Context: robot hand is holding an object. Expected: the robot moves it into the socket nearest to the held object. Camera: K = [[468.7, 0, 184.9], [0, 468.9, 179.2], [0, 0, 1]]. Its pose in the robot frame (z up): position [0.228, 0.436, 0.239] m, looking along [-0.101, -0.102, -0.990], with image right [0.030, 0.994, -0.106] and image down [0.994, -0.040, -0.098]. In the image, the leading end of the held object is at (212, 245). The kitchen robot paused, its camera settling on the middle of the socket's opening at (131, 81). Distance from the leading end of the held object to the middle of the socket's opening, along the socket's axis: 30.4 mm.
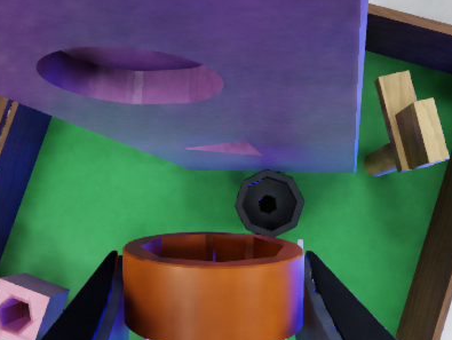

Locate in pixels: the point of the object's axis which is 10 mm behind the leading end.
(212, 299)
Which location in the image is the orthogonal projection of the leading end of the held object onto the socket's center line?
(120, 240)
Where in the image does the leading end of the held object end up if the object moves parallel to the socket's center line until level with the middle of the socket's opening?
(220, 85)
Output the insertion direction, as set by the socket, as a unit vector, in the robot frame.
[-1.00, 0.09, 0.00]
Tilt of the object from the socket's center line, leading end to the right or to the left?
left
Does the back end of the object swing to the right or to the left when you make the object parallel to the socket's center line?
left
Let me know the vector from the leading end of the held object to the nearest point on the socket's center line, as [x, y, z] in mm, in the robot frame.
[-1.5, -17.1, 1.1]
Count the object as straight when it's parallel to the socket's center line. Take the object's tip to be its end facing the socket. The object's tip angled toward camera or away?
toward
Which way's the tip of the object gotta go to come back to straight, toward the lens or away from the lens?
Away
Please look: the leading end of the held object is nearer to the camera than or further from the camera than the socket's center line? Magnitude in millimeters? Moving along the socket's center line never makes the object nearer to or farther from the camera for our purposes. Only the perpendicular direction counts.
1.4 mm nearer
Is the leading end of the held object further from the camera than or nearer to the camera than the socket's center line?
nearer
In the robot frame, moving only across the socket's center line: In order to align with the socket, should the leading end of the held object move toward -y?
yes
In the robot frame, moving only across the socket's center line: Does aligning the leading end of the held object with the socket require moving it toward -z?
no
